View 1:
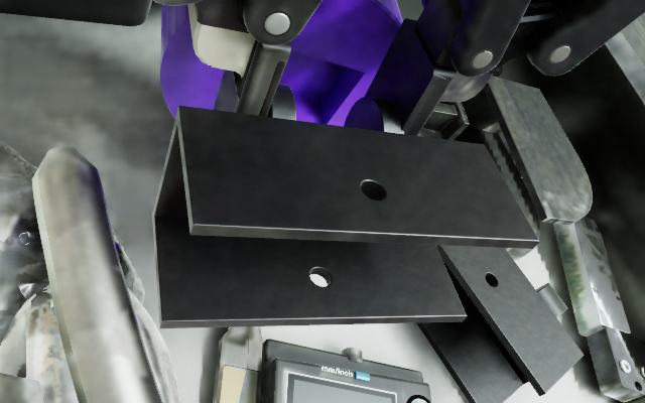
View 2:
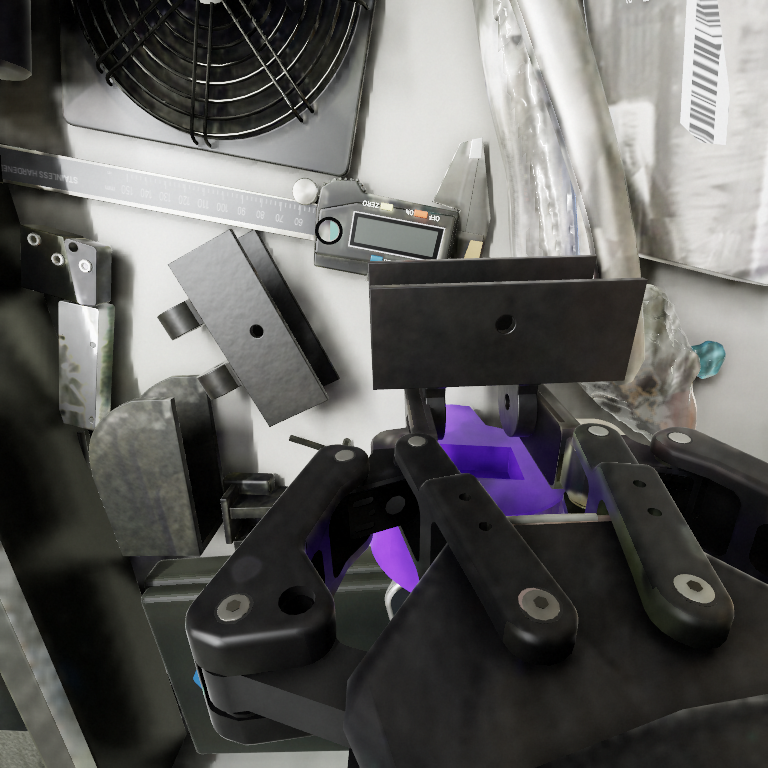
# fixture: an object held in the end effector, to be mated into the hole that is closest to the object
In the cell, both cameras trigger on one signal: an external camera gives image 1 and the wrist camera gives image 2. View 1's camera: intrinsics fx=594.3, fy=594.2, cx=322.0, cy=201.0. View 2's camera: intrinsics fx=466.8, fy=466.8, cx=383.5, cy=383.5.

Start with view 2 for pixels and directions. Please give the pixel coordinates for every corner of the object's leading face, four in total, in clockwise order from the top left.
x=419, y=426, x=517, y=422, x=527, y=440, x=423, y=444
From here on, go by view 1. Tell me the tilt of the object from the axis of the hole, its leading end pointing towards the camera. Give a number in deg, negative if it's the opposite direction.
-6
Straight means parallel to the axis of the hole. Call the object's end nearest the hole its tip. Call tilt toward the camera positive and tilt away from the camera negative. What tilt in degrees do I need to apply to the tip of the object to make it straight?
+6°
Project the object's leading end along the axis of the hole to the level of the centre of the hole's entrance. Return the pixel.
x=304, y=67
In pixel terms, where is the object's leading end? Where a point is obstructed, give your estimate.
x=310, y=106
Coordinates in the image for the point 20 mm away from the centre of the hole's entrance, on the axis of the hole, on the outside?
x=296, y=138
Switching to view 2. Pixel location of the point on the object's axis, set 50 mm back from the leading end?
x=482, y=295
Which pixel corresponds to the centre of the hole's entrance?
x=467, y=460
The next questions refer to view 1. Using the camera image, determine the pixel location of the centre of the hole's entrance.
x=289, y=86
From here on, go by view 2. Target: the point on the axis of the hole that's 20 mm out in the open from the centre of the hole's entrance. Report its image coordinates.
x=472, y=411
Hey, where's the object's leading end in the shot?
x=471, y=432
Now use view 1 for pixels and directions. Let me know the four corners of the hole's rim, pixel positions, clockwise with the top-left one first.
x=246, y=36, x=365, y=72, x=324, y=127, x=213, y=99
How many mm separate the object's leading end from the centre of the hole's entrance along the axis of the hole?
15.2 mm
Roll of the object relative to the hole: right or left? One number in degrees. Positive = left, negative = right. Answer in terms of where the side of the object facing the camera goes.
6
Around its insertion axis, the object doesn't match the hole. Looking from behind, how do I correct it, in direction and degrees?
Clockwise by 6°
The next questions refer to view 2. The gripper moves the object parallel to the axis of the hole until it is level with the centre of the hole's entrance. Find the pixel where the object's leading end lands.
x=468, y=470
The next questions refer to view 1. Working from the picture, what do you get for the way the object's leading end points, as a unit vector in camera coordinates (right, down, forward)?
[-0.22, -0.75, 0.62]
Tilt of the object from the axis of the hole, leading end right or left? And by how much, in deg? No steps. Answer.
left, 6°
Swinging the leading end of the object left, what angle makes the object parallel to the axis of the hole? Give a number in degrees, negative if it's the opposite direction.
-6
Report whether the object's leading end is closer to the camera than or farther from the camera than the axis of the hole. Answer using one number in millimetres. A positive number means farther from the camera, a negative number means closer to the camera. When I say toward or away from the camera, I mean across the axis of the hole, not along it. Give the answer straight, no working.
-6.7
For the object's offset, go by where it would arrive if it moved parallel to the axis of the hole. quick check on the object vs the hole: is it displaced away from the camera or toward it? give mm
toward the camera, 6.7 mm
